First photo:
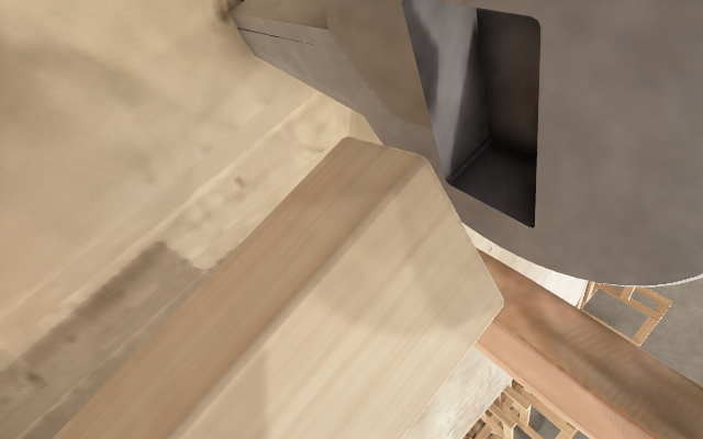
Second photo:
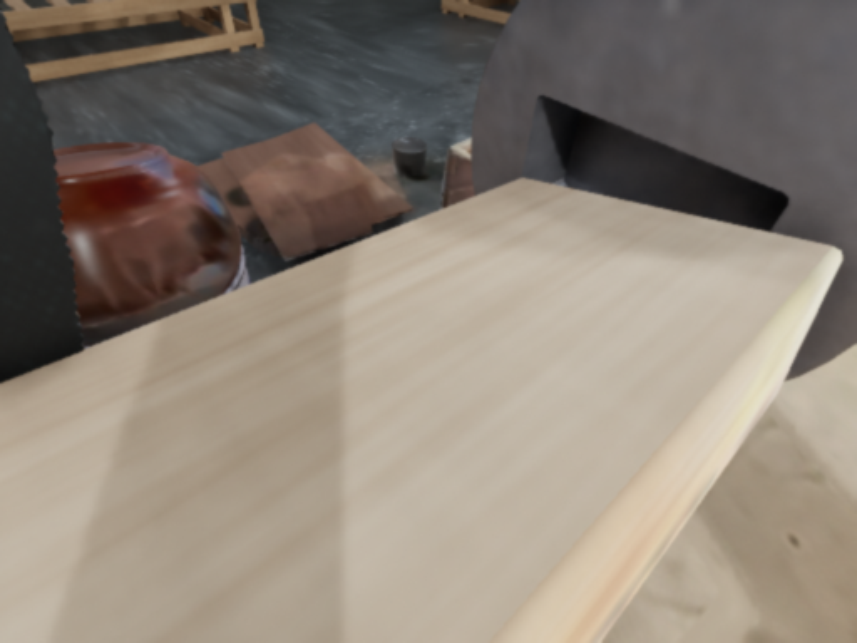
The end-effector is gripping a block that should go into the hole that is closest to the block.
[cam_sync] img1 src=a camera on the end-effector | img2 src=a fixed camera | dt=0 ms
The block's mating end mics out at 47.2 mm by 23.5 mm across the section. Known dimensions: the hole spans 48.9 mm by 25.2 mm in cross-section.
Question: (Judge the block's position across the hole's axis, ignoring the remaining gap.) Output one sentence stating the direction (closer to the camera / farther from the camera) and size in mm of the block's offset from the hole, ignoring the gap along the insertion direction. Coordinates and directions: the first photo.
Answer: The block is 12.1 mm farther from the camera.
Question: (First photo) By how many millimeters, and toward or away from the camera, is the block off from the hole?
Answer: 12.1 mm away from the camera.
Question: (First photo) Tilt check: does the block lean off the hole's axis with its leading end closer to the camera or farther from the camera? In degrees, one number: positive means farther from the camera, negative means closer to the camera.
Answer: 0
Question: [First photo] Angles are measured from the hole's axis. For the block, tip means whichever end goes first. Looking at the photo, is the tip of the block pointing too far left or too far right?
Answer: It's pointing too far left.
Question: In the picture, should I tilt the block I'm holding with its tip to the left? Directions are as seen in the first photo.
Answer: No
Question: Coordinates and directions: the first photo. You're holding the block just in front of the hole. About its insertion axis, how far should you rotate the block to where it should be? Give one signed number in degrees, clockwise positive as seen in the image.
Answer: +13°
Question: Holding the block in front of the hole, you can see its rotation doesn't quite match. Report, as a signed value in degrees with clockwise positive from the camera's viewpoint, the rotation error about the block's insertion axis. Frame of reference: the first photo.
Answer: -13 degrees
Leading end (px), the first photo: x=431, y=223
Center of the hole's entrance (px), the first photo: x=476, y=129
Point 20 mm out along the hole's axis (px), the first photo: x=405, y=199
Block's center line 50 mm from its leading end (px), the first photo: x=266, y=416
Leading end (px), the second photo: x=634, y=272
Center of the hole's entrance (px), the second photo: x=620, y=201
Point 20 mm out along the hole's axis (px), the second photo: x=552, y=236
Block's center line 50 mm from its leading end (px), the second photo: x=390, y=443
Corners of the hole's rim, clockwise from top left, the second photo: x=538, y=93, x=793, y=196, x=709, y=319, x=516, y=203
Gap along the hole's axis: 15.7 mm
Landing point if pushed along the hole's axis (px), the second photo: x=684, y=239
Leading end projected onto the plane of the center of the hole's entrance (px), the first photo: x=479, y=174
